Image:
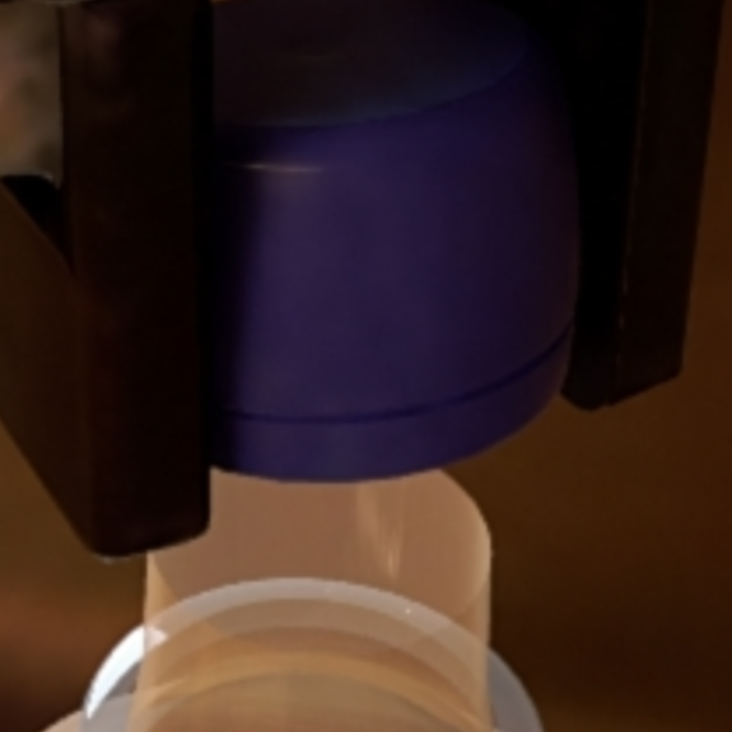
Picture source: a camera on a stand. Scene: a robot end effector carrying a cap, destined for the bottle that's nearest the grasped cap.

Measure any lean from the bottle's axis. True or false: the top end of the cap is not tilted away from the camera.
False

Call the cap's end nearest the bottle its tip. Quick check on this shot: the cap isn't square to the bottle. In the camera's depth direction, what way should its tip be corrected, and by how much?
Away from the camera, 7°
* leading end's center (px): (335, 369)
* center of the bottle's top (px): (317, 535)
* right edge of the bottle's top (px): (493, 547)
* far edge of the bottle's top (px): (322, 431)
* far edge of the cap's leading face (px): (340, 269)
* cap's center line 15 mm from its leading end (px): (321, 153)
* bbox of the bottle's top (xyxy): [149, 432, 492, 654]
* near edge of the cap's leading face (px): (328, 490)
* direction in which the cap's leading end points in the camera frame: [0.11, 0.93, 0.36]
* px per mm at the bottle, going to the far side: 9.6
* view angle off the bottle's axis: 50°
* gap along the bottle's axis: 0.0139 m
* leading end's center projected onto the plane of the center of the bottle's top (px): (328, 538)
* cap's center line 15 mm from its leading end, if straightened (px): (343, 165)
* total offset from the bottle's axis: 0.0008 m
